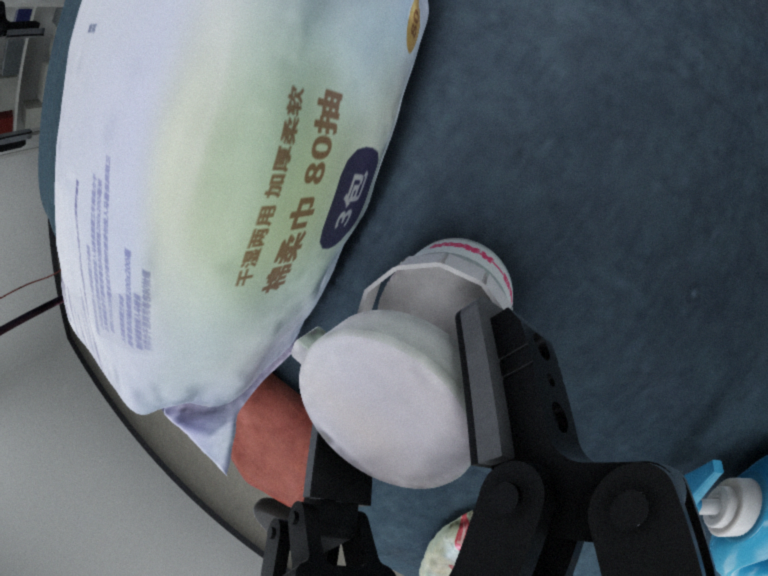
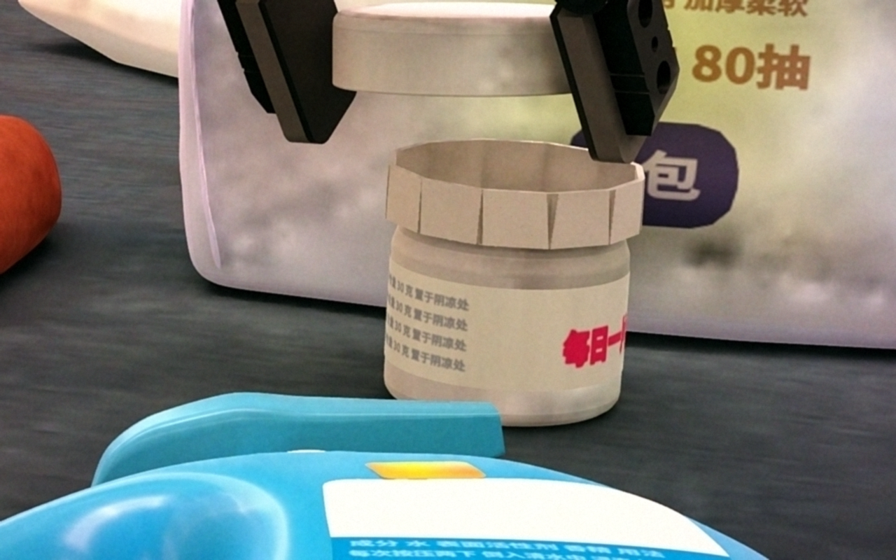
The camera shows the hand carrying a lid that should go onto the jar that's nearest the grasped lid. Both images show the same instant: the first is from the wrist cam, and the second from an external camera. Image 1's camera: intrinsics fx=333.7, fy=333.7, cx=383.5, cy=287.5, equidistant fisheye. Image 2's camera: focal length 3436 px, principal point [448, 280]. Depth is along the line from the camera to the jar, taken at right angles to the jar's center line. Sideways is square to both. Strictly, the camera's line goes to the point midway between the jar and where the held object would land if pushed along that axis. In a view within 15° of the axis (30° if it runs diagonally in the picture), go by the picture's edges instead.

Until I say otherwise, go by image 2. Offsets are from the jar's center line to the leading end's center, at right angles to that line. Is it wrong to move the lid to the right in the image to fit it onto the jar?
No

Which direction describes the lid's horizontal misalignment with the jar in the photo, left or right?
Left

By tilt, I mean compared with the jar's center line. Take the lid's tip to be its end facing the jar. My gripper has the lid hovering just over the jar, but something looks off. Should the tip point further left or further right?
Further left.

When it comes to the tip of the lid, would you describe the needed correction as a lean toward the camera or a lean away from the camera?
Away

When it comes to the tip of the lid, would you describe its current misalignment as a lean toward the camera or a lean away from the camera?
Toward
